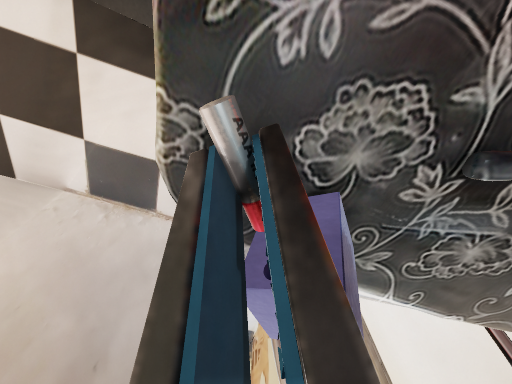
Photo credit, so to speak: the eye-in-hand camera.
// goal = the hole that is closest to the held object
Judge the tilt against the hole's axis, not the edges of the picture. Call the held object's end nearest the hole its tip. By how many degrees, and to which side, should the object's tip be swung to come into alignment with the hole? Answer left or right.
3.1 degrees, right
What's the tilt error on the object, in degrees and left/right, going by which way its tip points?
3.1° left
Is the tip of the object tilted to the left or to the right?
The tip is tilted to the left.
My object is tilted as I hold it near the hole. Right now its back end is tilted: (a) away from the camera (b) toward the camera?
b
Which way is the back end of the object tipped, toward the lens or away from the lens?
Toward the lens
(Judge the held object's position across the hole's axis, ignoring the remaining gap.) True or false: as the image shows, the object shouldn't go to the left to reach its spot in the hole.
False
